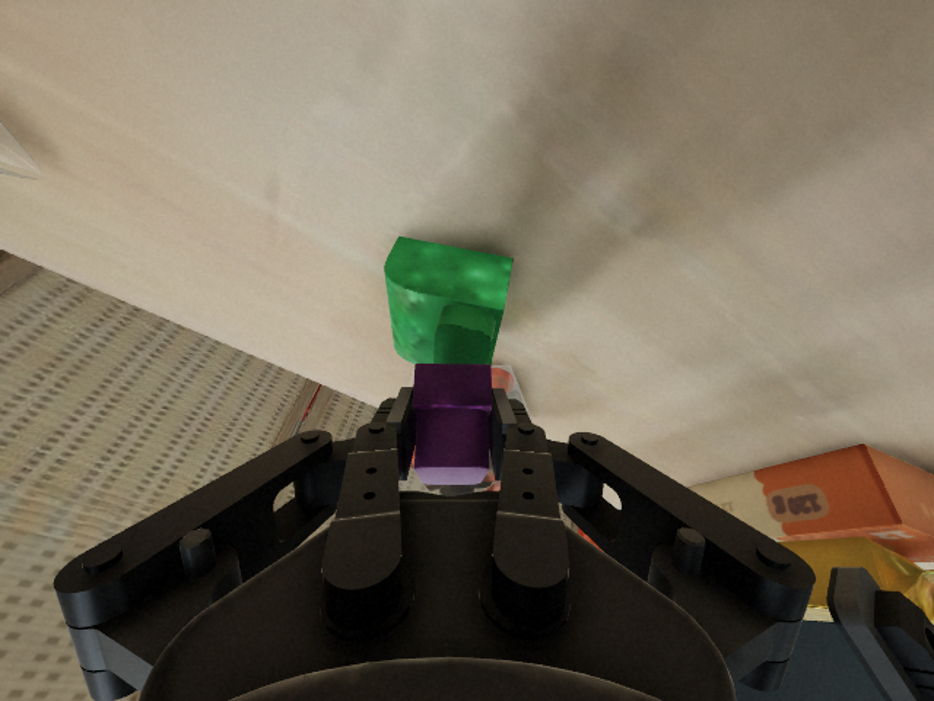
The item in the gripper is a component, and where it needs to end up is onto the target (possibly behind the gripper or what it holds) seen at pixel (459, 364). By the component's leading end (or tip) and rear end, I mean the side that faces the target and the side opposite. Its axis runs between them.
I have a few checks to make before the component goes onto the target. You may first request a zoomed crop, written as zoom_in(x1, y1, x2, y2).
zoom_in(320, 280, 620, 580)
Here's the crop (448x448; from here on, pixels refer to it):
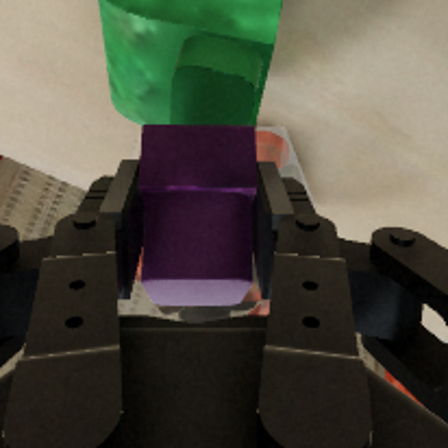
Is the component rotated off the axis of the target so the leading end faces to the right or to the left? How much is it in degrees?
13° left
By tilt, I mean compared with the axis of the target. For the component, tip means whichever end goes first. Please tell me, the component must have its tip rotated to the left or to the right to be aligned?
To the right.
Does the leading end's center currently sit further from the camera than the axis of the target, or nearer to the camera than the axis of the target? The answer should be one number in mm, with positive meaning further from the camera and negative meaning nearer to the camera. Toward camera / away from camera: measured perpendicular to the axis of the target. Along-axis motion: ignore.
-2.7
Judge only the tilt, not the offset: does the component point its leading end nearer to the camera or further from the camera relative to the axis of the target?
Nearer
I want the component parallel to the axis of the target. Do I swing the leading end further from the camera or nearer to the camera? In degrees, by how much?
10° further
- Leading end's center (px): (198, 164)
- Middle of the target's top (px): (208, 125)
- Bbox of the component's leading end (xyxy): [141, 123, 256, 194]
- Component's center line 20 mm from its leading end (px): (197, 227)
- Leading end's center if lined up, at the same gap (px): (197, 168)
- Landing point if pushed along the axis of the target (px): (209, 121)
